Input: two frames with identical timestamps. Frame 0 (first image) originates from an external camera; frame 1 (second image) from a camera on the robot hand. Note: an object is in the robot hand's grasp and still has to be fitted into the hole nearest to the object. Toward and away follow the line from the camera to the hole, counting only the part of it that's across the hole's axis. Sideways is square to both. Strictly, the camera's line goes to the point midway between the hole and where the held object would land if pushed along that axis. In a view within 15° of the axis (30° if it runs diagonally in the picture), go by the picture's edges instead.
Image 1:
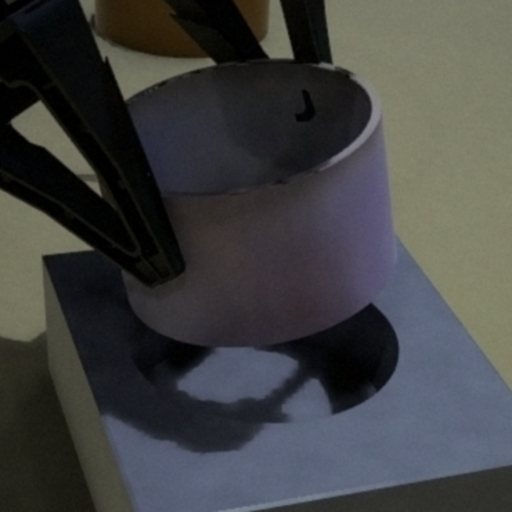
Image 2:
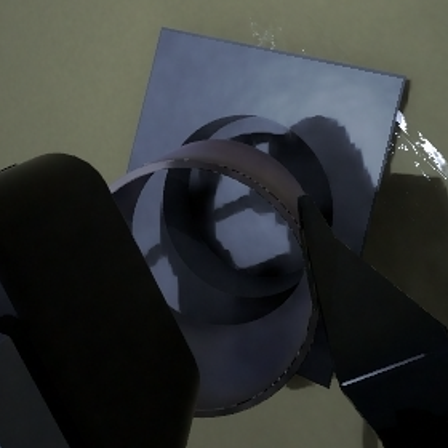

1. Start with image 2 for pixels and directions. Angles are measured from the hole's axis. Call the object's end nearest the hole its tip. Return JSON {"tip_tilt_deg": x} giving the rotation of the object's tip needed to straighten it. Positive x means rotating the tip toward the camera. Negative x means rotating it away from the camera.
{"tip_tilt_deg": 6}

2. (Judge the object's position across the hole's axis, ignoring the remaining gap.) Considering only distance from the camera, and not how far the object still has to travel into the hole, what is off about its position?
It is too far from the camera

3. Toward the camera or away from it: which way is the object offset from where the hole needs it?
Away

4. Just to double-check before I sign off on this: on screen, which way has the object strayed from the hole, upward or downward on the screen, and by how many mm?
Downward, 6.6 mm
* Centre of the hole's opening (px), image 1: (264, 338)
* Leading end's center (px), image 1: (261, 267)
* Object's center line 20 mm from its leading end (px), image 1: (251, 209)
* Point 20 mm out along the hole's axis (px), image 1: (267, 283)
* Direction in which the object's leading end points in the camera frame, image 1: [0.13, 0.76, 0.64]
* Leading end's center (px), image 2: (218, 235)
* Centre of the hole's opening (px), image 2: (242, 204)
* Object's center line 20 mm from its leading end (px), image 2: (207, 254)
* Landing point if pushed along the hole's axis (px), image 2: (233, 226)
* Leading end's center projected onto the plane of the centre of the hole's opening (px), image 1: (258, 318)

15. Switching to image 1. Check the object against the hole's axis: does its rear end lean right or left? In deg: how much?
12 deg left

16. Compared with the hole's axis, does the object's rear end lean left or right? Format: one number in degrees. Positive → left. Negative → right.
12

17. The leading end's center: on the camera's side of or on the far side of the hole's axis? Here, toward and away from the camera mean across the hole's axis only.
Far side

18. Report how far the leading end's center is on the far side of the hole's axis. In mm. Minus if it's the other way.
11.1
